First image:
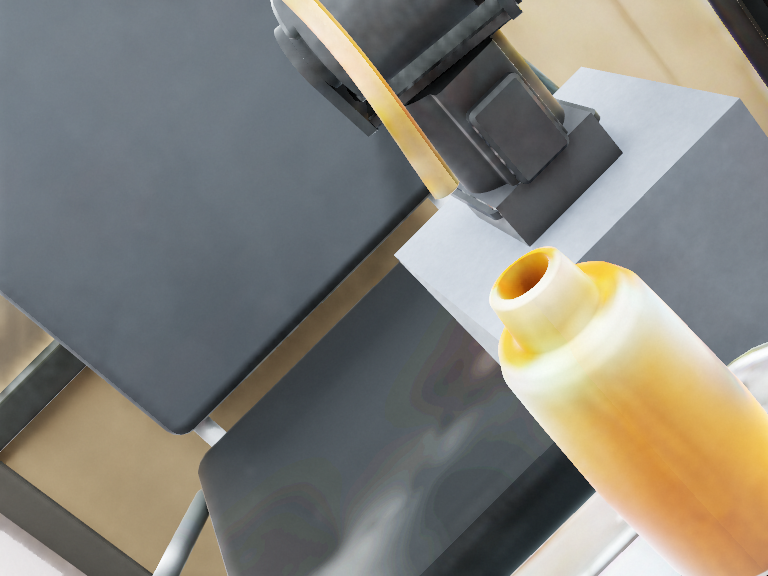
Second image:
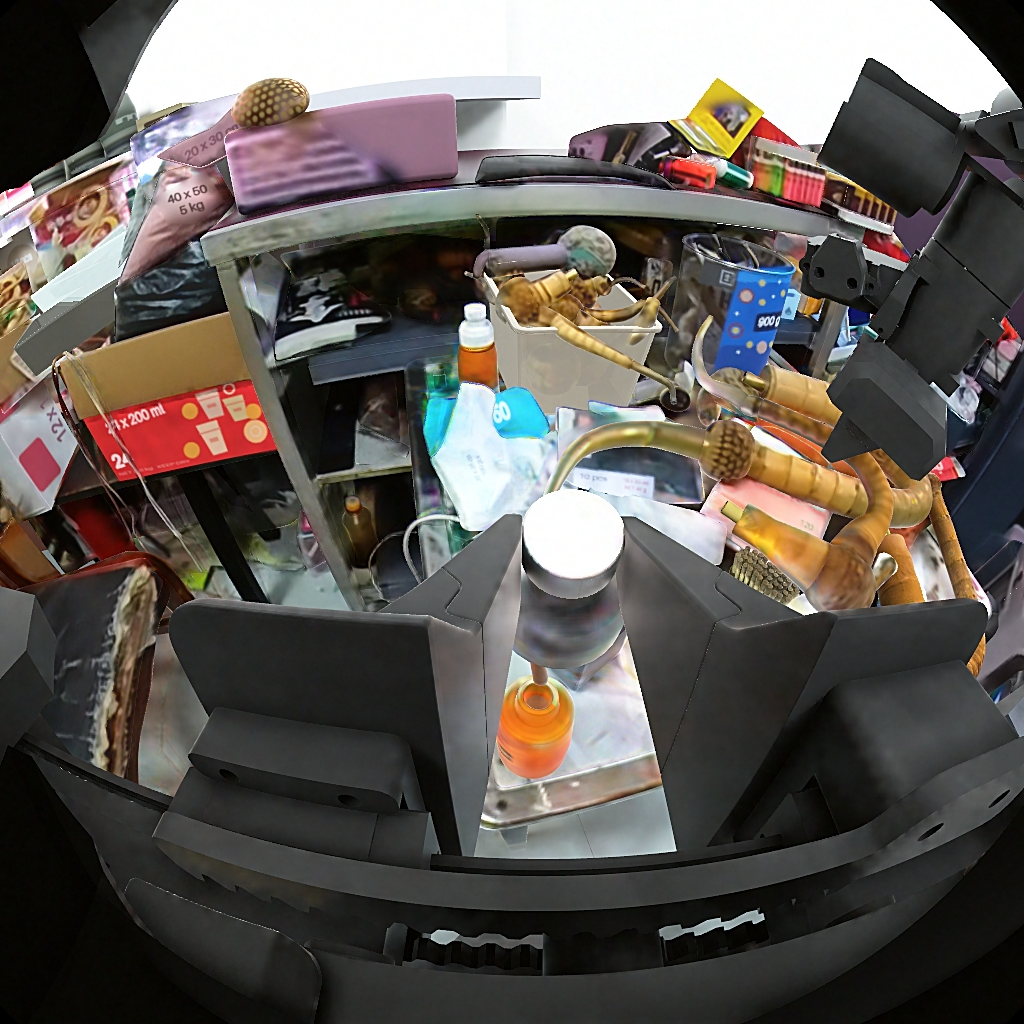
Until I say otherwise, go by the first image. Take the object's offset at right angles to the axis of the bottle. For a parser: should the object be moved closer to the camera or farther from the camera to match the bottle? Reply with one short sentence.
It should be moved closer to the camera.
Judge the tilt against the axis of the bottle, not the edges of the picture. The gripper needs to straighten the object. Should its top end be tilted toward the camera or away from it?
toward
